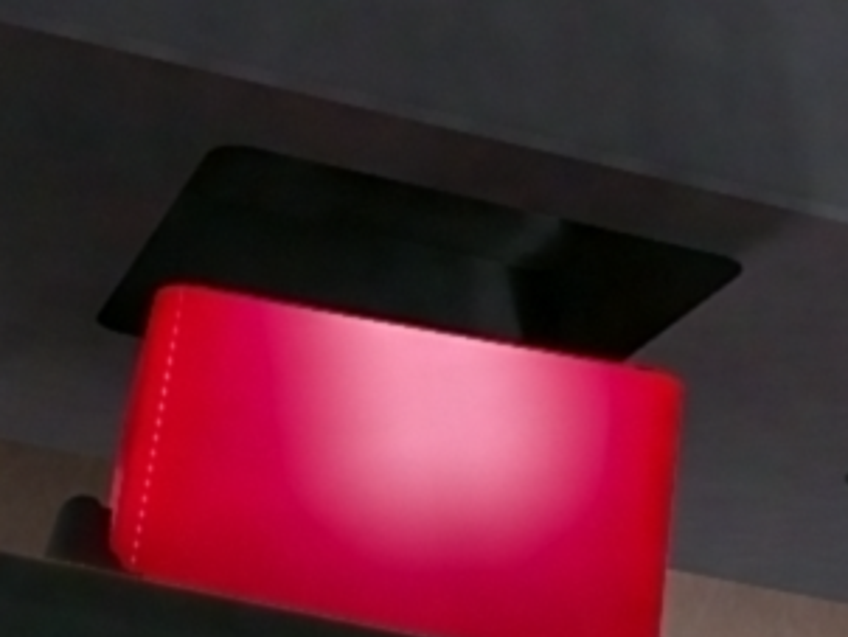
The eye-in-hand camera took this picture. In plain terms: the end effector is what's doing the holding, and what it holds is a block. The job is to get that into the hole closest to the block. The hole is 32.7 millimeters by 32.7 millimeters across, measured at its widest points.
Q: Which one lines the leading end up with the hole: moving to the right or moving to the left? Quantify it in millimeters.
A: 0.4 mm right

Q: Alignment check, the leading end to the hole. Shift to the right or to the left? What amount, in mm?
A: 0.4 mm right

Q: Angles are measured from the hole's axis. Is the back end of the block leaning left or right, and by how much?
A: Left, 2.1°

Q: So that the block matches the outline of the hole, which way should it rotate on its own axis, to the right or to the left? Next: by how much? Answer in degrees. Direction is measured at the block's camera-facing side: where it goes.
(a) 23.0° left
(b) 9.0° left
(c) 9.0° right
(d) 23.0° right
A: c

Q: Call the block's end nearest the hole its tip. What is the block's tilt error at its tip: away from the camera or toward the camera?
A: The tip is off by 2.7° toward the camera.

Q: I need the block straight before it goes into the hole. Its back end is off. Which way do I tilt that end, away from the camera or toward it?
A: Toward the camera.

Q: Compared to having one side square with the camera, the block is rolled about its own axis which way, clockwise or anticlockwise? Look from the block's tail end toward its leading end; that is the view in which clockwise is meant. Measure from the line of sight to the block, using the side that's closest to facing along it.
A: clockwise
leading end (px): (383, 398)
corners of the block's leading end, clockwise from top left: (159, 276), (691, 374), (564, 497), (125, 419)
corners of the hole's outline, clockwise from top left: (216, 138), (756, 263), (542, 421), (89, 326)
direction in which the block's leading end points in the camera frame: [0.14, -0.91, 0.39]
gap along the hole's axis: 6.8 mm
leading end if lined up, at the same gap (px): (389, 399)
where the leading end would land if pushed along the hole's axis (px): (393, 296)
